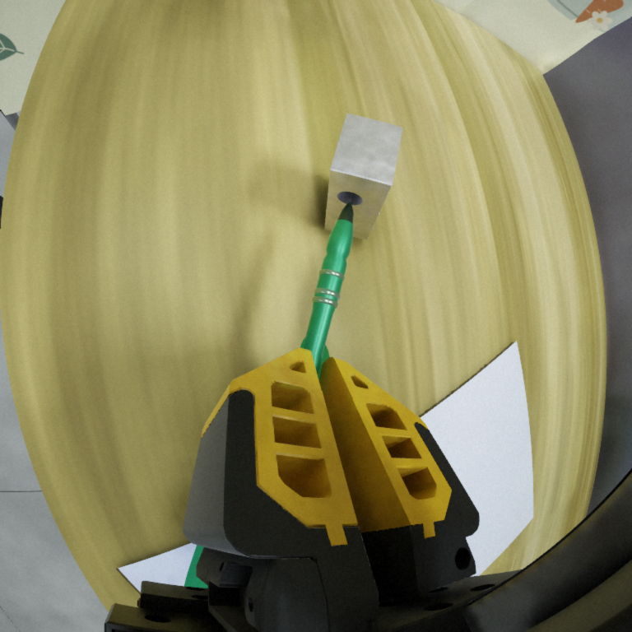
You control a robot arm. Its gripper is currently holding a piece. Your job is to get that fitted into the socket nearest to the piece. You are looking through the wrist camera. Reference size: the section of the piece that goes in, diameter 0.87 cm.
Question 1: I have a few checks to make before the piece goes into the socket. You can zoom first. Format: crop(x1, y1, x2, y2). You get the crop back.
crop(310, 170, 450, 310)
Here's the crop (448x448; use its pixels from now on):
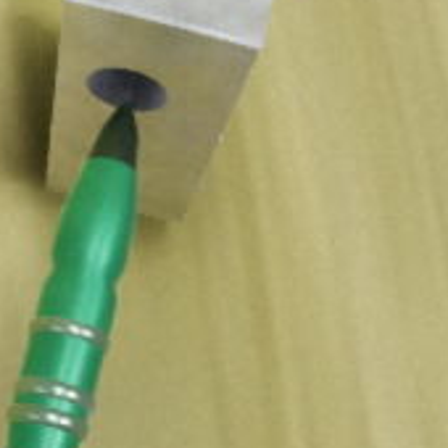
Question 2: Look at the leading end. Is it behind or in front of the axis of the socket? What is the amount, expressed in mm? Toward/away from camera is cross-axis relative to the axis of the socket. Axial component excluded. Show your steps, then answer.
Leading end at [126, 106], socket at [127, 90]
Gap along the axis ≈ 4.3 mm
Pushed straight in, it lands at [133, 76]
Its miss has a component of 15.0 px toward the viewer
Scale that way ≈ 3.94 px/mm
Offset = 15.0 / 3.94 = 3.8 mm
Answer: 3.8 mm in front
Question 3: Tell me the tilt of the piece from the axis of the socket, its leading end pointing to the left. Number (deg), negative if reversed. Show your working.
Leading end at [126, 106]
30 mm back along its center line: [68, 337]
If it were straight, that would be at [68, 337]
The difference has a component of 0.7 px to the right
At about 9.0 px/mm, that's 0.7 / 9.0 = 0.1 mm
Its tail end leans asin(0.1 / 30) = 0° that way
Answer: 0
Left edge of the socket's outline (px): [85, 80]
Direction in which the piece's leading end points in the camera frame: [0.24, -0.96, 0.14]
